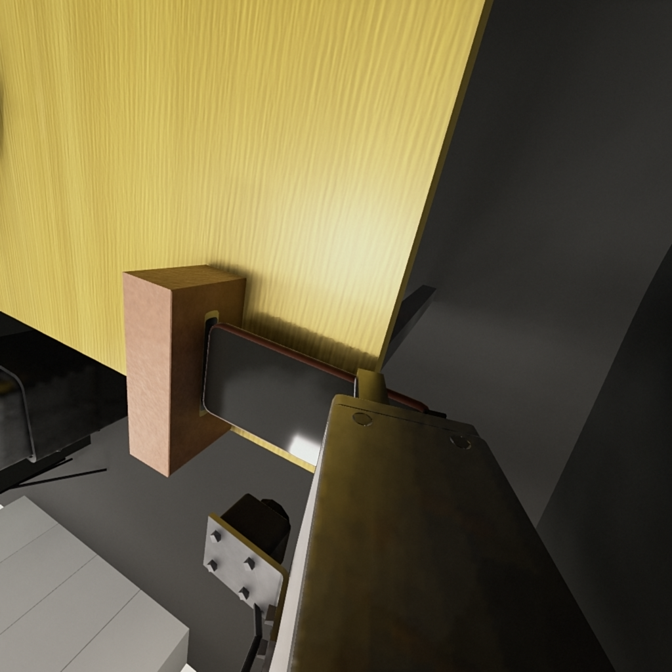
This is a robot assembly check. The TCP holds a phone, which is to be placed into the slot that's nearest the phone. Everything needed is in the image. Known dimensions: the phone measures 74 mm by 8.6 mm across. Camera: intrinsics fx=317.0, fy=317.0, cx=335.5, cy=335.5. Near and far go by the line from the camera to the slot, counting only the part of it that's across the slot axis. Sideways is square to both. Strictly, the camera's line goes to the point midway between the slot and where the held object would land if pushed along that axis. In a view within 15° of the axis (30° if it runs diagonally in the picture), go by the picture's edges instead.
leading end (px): (208, 365)
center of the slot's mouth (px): (208, 365)
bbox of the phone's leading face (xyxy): [201, 323, 216, 405]
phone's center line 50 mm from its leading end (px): (266, 392)
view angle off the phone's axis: 56°
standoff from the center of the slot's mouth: 2.0 mm
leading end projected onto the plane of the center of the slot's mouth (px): (206, 364)
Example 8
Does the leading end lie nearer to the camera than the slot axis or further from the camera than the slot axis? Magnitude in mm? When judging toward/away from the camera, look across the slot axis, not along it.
nearer, 2.6 mm
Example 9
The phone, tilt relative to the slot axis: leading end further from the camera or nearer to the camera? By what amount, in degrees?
nearer, 2°
